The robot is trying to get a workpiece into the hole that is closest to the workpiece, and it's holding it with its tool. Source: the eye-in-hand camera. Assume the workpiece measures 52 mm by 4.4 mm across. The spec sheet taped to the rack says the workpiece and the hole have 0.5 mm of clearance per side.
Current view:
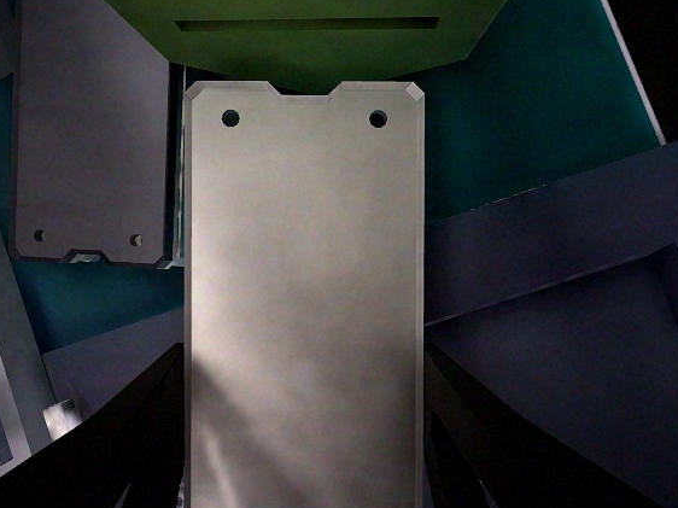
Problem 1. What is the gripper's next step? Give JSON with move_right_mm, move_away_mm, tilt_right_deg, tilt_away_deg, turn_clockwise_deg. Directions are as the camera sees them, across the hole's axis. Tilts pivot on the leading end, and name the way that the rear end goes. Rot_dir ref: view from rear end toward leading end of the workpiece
{"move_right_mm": -0.4, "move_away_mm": -8.0, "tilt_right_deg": -2, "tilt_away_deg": 1, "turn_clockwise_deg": -6}

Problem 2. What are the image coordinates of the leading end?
(304, 82)

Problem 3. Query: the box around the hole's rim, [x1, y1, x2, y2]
[172, 16, 441, 31]

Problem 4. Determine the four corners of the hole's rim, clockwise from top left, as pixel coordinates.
(172, 20), (441, 16), (436, 28), (181, 31)

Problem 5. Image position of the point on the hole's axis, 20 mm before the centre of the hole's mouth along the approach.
(301, 124)

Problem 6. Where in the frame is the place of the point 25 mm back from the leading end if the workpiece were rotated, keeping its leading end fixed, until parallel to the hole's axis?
(301, 197)

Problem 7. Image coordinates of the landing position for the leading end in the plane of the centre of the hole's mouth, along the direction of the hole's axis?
(305, 40)

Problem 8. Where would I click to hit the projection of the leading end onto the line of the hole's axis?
(303, 70)
